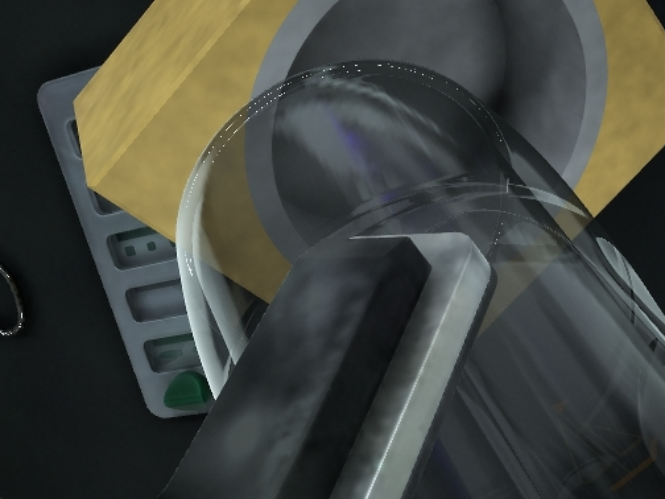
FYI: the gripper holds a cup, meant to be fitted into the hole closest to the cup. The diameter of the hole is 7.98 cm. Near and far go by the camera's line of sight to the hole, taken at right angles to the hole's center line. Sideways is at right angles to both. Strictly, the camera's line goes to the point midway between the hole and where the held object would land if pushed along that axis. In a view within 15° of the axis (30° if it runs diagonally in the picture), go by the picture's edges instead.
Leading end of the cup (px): (351, 228)
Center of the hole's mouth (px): (438, 133)
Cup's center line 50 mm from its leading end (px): (435, 370)
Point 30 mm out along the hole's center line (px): (506, 183)
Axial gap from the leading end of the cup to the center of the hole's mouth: 8 mm
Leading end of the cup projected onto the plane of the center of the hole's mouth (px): (339, 214)
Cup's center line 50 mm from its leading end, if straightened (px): (457, 358)
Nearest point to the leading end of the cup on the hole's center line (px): (454, 145)
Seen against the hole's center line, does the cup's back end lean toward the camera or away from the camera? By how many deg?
Toward, 1.6 degrees
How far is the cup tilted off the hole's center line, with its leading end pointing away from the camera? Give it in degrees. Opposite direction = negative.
1.6
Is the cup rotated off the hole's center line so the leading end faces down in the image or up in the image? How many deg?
Up, 4.6 degrees
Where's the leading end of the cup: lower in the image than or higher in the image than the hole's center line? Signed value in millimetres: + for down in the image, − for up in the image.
29
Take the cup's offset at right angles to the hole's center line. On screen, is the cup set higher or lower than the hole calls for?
lower
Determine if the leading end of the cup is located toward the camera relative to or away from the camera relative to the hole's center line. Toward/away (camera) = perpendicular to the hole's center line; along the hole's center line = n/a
Toward
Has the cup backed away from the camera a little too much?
No
